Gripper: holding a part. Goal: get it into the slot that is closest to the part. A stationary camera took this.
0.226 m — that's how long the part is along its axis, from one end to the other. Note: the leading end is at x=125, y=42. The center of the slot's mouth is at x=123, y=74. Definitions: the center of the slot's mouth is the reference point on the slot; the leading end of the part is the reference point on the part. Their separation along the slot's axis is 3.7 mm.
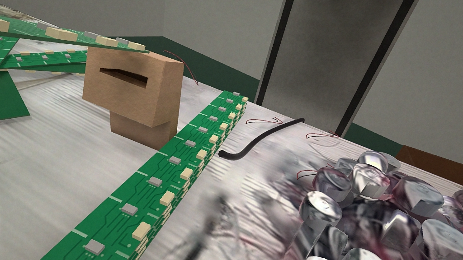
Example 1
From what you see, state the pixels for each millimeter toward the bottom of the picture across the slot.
1.7
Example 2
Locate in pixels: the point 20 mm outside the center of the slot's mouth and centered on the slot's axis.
x=96, y=74
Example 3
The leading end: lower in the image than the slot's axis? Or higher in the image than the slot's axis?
Higher
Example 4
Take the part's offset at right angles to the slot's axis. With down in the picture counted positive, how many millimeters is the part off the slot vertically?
-18.2 mm
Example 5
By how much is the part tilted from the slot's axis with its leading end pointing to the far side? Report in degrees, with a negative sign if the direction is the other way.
4.7
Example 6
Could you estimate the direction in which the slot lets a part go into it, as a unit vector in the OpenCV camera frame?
[0.26, -0.22, 0.94]
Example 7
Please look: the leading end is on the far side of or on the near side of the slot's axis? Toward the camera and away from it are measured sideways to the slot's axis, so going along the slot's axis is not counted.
Near side
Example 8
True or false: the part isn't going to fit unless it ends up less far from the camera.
False
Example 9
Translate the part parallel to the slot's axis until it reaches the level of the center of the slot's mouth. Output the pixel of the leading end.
x=129, y=43
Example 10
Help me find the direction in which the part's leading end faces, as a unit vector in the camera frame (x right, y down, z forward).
[0.18, -0.24, 0.95]
